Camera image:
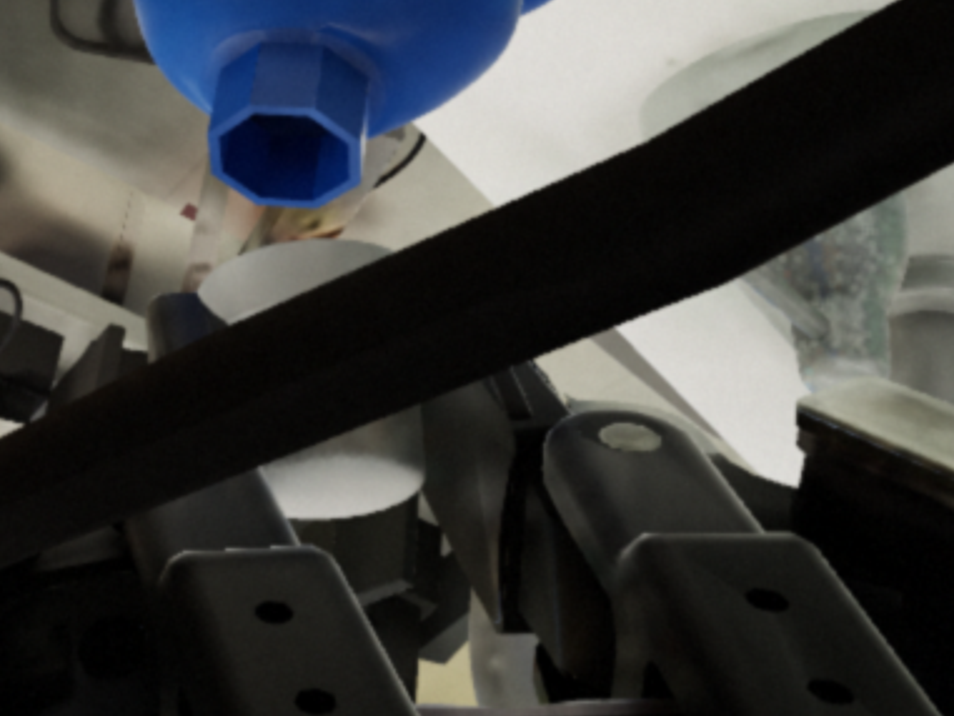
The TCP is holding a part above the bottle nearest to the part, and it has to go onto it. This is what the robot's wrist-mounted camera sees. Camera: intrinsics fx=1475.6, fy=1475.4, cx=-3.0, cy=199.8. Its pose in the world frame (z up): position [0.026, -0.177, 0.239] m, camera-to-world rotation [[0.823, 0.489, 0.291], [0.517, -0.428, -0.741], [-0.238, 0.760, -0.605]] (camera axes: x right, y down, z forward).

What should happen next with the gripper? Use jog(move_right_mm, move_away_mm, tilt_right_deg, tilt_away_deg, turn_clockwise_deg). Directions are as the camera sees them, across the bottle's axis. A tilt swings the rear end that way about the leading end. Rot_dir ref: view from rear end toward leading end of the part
jog(-5.0, 4.6, -14, -9, 0)
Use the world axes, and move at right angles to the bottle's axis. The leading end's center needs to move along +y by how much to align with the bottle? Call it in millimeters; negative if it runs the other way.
-6.6
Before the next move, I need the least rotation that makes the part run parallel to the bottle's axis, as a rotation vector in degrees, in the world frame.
[1, -16, 0]
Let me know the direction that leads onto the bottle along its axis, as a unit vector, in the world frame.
[0.00, 0.00, -1.00]
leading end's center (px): (308, 290)
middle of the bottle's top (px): (284, 158)
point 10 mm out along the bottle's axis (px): (274, 220)
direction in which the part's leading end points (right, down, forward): [-0.01, -0.86, 0.52]
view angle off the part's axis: 63°
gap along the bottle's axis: 22.9 mm
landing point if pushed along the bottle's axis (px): (329, 140)
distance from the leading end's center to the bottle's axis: 6.8 mm
